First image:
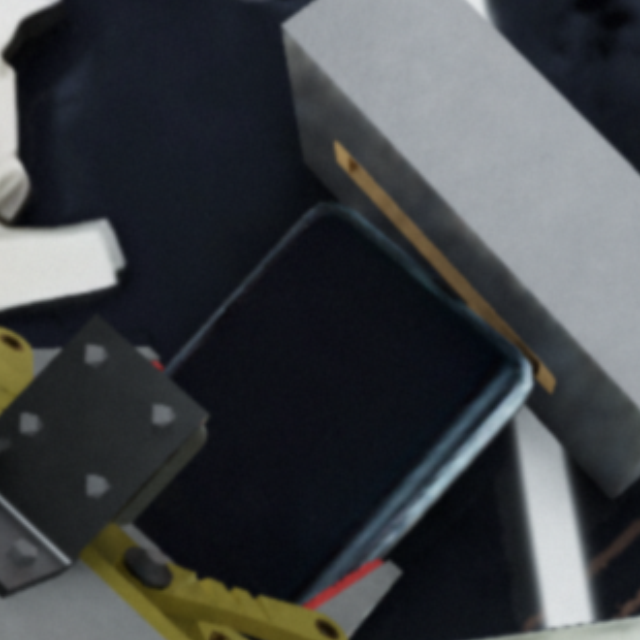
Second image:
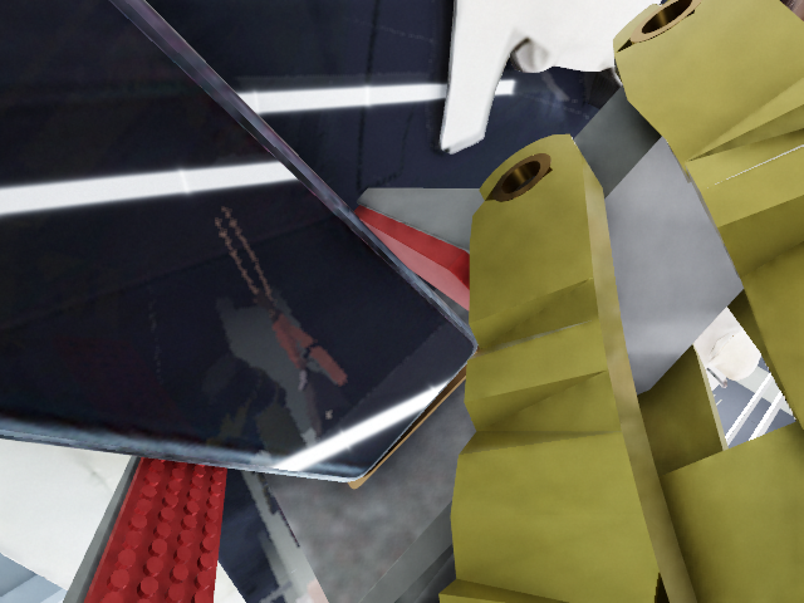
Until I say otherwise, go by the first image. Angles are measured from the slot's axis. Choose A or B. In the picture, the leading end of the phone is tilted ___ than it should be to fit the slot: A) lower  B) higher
B
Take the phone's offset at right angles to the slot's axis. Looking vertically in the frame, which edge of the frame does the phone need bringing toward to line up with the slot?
The top edge
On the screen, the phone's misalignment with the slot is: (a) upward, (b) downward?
(b) downward
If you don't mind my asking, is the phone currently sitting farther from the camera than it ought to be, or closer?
closer
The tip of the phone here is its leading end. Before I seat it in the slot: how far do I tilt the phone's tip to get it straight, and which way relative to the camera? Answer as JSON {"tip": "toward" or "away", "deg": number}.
{"tip": "away", "deg": 3}
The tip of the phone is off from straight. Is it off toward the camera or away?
toward
